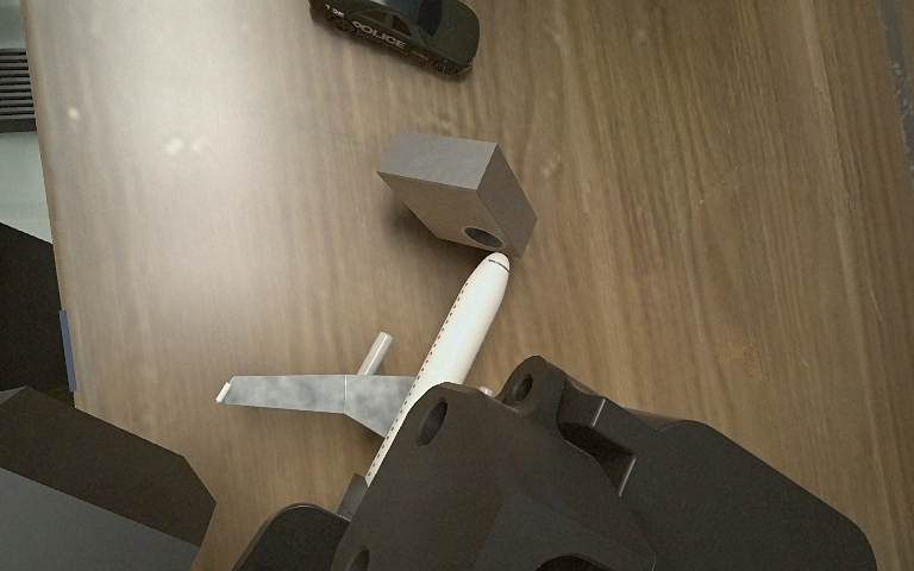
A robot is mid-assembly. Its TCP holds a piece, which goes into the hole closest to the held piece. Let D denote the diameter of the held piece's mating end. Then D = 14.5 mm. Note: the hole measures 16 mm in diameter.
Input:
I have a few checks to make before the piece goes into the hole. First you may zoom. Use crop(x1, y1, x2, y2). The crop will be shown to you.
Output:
crop(420, 230, 590, 400)
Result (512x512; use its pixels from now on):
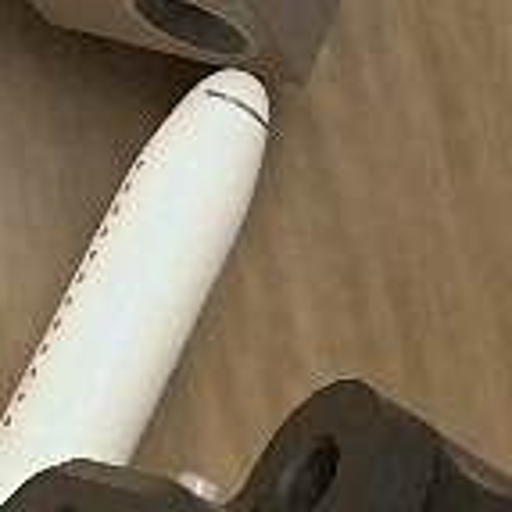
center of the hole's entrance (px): [190, 24]
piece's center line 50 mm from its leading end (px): [74, 428]
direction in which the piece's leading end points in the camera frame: [0.43, -0.85, 0.29]
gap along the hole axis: 3.6 mm
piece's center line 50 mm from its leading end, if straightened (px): [94, 440]
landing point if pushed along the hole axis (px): [258, 48]
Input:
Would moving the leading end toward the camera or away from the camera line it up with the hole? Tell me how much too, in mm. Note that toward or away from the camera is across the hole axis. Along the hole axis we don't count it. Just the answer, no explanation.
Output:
away, 1.8 mm
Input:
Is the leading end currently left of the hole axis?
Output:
no
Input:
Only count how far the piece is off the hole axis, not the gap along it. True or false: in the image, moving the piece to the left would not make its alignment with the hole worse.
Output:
True
